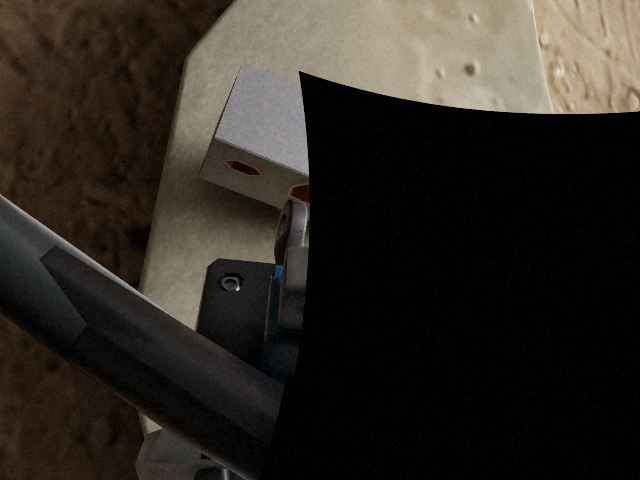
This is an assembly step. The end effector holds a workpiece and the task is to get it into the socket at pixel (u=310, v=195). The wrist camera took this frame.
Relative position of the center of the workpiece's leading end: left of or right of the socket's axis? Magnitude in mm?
4.5 mm left

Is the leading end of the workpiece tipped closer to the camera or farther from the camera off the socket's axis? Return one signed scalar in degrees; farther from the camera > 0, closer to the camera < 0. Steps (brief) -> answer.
If it were straight, the workpiece would be seen about 77° from end-on
It's seen about 70° from end-on
Its rear end leans 77 - 70 = 7° closer to the camera, so its leading end points farther from the camera
Answer: 7

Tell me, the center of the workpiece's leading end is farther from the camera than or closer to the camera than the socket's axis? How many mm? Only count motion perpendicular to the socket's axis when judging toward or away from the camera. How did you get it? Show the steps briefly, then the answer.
Leading end at [294, 201], socket at [310, 195]
Gap along the axis ≈ 6.4 mm
Pushed straight in, it lands at [300, 184]
Its miss has a component of 6.9 px closer to the camera
Scale that way ≈ 0.73 px/mm
Offset = 6.9 / 0.73 = 9.5 mm
Answer: 9.5 mm closer

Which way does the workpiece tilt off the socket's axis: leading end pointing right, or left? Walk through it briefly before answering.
Leading end at [294, 201]
10 mm back along its center line: [291, 230]
If it were straight, that would be at [284, 229]
The difference has a component of 6.5 px right
At about 3.02 px/mm, that's 6.5 / 3.02 = 2.2 mm
Its rear end leans asin(2.2 / 10) = 13° that way, so its leading end points left
Answer: Left
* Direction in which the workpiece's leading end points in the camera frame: [0.08, -0.96, 0.28]
